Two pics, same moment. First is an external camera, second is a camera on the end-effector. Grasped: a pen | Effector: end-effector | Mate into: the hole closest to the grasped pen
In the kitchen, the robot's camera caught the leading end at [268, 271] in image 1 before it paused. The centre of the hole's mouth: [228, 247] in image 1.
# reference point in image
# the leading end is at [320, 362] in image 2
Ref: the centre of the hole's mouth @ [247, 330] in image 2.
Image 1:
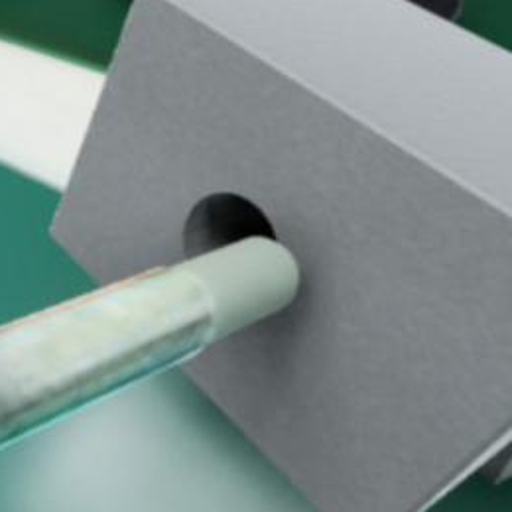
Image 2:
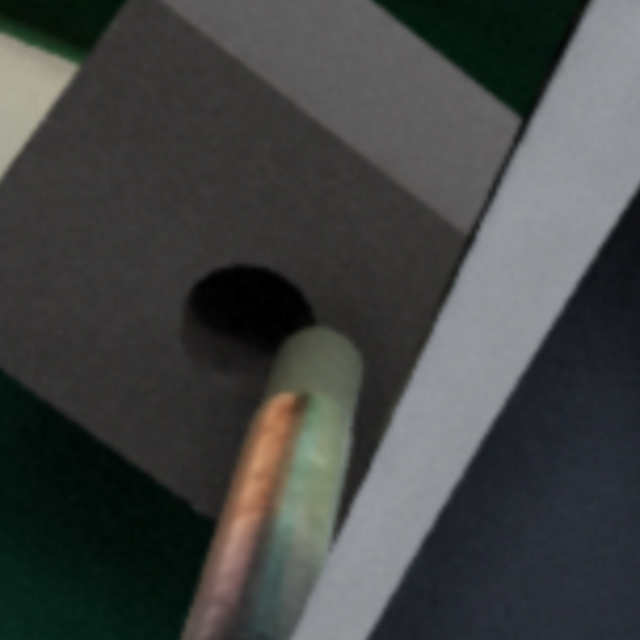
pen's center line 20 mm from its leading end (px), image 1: [162, 316]
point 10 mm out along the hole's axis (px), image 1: [180, 263]
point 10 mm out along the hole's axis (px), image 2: [233, 366]
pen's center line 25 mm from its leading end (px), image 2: [291, 470]
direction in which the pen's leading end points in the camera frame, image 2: [0.14, -0.49, 0.86]
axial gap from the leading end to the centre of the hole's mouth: 4 mm
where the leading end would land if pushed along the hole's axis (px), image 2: [323, 349]
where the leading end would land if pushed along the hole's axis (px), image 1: [285, 264]
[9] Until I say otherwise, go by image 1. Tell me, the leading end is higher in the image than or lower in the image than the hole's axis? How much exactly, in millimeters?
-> 5 mm lower
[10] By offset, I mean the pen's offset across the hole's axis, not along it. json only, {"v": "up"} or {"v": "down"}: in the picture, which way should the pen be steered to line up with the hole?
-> {"v": "up"}
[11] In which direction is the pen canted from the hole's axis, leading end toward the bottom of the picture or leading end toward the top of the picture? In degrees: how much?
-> 1 degree up
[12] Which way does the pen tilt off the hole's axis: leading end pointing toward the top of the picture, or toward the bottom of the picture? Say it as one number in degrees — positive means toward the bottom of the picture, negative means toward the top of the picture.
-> -1
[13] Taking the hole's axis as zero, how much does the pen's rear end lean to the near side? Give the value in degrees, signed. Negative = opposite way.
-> -1
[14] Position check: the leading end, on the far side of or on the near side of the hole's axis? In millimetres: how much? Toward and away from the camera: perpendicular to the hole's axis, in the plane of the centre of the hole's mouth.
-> 7 mm to the near side
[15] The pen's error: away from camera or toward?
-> Toward the camera.
